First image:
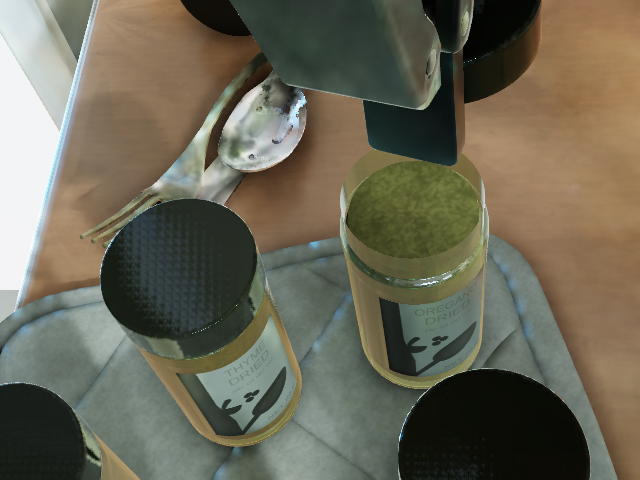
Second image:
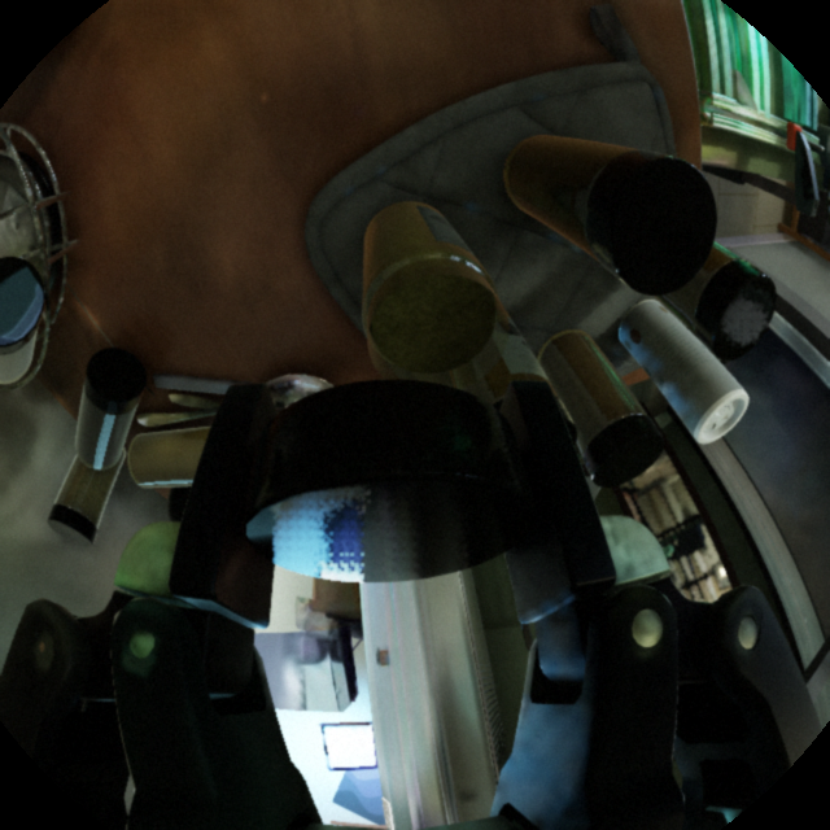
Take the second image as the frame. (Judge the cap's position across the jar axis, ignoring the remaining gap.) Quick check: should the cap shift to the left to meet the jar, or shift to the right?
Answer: It should shift to the right.

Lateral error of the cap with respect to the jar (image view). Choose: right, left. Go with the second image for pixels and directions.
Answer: Left

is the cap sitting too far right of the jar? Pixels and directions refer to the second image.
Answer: no

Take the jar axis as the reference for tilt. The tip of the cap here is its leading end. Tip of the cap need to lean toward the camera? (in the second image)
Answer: No

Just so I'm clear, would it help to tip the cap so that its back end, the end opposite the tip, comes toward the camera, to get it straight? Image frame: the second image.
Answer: Yes

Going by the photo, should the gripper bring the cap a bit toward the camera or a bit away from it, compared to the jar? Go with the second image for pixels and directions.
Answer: A bit away from the camera, 8.0 mm.
